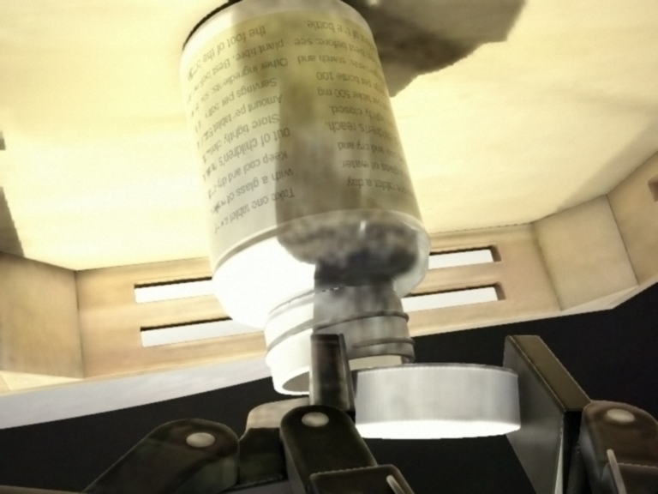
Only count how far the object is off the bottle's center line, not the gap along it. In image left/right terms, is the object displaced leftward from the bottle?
No
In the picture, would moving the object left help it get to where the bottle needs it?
Yes
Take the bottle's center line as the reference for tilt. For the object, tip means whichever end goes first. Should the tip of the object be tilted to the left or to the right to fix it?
The tip should be tilted to the left.
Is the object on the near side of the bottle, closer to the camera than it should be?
Yes
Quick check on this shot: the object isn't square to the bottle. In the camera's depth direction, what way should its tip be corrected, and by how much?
Away from the camera, 2.1°
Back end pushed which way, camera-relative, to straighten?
Toward the camera.
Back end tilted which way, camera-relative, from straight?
Away from the camera.
